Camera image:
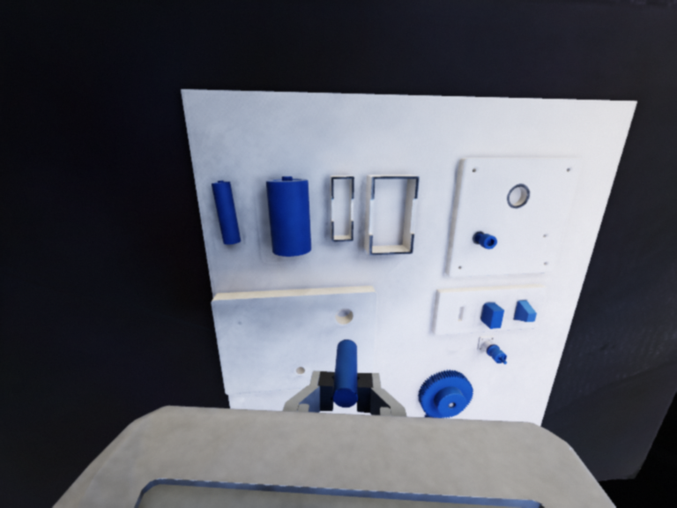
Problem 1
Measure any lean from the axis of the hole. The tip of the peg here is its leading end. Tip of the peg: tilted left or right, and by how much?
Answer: Right by 9.7°

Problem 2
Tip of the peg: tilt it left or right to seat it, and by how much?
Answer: Left by 9.7°

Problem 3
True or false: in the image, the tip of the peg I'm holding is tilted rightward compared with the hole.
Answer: True

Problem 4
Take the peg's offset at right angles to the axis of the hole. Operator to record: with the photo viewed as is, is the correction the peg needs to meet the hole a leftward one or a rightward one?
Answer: Rightward

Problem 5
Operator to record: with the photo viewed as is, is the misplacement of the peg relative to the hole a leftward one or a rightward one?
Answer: Leftward

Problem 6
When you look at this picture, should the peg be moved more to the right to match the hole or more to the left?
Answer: right

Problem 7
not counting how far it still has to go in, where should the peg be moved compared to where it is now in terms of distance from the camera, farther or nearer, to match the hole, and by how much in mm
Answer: farther, 4.3 mm
